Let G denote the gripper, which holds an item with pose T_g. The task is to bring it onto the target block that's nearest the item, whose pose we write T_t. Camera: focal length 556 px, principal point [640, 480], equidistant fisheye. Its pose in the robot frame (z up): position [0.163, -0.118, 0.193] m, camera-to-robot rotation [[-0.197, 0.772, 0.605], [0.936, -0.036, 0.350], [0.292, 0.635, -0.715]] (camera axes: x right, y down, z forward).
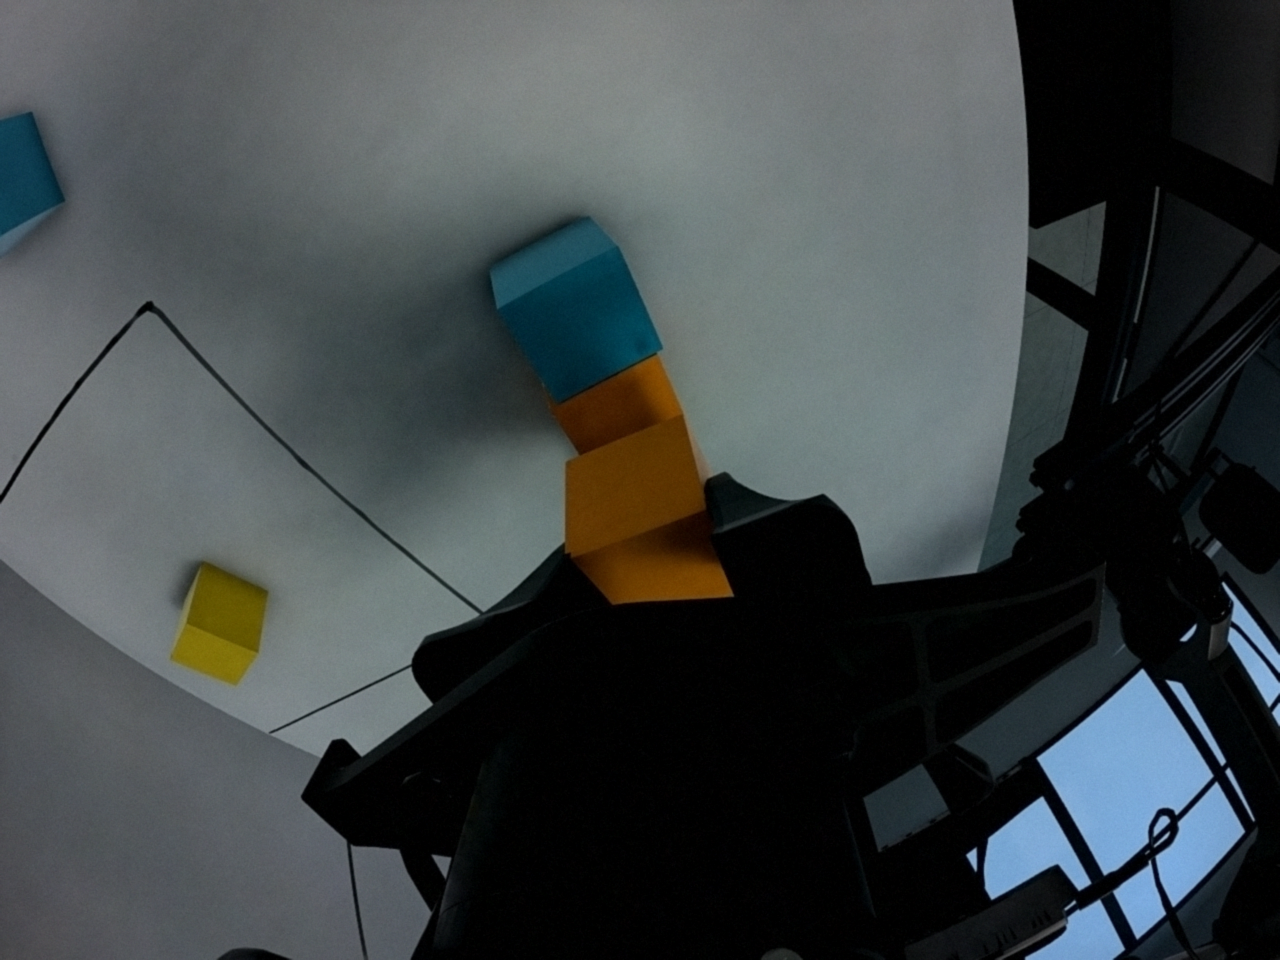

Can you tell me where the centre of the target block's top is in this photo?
[626, 423]
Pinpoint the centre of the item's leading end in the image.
[648, 479]
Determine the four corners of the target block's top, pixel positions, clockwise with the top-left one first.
[549, 409], [657, 352], [694, 436], [598, 485]
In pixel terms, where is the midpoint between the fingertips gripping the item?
[658, 534]
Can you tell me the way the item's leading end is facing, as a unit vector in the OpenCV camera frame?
[-0.09, -0.68, 0.73]
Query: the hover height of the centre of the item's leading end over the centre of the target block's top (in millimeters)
23.6
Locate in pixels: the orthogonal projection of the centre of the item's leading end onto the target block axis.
[646, 464]
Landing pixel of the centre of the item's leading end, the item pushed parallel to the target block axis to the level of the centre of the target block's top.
[628, 437]
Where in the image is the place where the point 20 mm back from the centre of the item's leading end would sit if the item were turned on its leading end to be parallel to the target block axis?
[668, 521]
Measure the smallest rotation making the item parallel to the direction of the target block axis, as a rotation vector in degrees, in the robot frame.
[-11, -4, 0]
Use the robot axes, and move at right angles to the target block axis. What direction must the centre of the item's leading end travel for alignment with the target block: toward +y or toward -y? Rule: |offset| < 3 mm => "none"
none
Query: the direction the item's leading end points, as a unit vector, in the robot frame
[-0.07, 0.19, -0.98]
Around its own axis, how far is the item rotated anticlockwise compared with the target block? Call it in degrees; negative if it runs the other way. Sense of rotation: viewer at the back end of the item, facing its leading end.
2
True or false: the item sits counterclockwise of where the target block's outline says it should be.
True.
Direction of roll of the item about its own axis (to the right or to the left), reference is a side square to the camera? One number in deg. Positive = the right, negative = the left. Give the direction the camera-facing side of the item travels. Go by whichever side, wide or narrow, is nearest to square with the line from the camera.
-17
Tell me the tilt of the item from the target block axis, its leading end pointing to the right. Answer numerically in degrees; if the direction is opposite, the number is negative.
11
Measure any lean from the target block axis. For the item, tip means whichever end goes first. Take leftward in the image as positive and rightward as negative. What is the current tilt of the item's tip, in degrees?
-11°
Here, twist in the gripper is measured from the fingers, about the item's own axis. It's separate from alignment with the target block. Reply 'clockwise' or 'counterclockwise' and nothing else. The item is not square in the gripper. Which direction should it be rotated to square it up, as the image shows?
clockwise
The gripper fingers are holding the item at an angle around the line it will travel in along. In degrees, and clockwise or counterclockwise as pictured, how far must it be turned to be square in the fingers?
2 degrees, clockwise
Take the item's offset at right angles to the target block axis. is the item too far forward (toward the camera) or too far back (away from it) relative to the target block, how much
too far back, 6.5 mm
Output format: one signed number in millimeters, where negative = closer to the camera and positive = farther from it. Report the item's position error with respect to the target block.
6.5
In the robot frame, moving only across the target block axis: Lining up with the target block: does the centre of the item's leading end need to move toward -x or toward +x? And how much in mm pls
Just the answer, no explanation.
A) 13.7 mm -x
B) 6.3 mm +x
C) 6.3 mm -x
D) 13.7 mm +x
C
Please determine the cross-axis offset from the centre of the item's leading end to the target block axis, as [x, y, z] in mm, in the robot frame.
[-6.3, -2.0, 0.0]
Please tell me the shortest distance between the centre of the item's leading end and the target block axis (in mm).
6.6
